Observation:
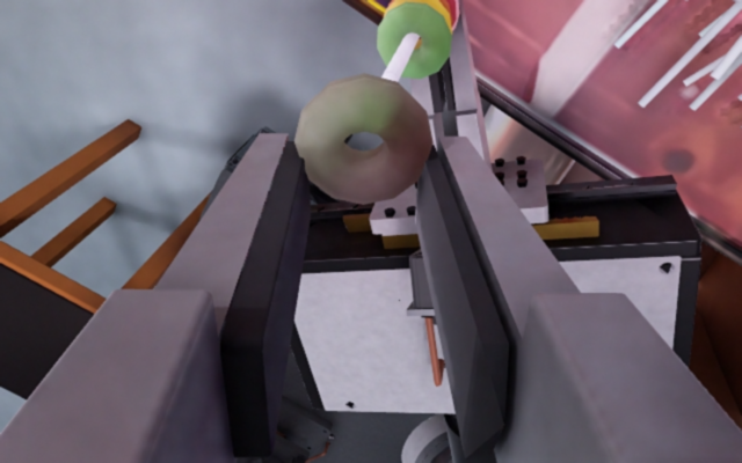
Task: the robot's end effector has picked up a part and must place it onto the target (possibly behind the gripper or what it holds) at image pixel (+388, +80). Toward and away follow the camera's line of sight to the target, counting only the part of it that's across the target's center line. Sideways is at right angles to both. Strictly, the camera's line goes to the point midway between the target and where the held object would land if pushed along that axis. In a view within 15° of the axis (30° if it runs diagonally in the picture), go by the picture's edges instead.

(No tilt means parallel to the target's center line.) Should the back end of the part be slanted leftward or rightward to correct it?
It should be slanted leftward.
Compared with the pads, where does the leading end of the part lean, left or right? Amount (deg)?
0°
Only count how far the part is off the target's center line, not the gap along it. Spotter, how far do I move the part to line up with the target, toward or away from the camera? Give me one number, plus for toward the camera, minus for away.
-5 mm
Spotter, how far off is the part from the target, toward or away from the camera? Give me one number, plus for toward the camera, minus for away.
+5 mm
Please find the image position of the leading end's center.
(363, 126)
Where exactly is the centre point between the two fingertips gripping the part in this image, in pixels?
(362, 180)
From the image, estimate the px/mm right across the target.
5.2
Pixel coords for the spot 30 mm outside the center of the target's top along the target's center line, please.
(352, 143)
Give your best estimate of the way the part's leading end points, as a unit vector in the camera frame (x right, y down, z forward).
[-0.02, -0.67, 0.75]
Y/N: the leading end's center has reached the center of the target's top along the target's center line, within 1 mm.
No
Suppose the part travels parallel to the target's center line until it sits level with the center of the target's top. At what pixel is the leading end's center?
(403, 58)
